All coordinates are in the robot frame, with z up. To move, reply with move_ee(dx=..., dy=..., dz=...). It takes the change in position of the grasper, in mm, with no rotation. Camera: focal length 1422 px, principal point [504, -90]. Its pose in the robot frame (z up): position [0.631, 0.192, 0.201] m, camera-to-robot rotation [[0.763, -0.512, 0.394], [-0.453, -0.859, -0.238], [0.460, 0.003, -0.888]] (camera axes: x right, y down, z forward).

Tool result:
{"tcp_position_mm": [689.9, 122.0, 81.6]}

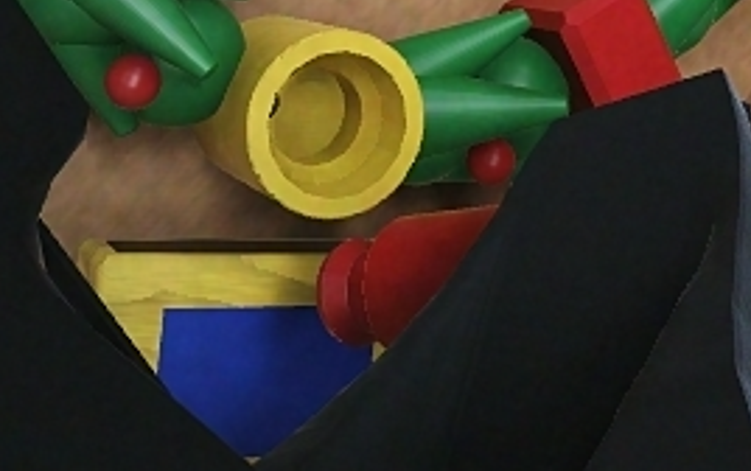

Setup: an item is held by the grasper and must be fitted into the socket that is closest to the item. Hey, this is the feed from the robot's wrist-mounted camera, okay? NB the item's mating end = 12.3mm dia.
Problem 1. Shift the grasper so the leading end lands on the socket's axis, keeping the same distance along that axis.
move_ee(dx=12.3, dy=13.1, dz=0.0)
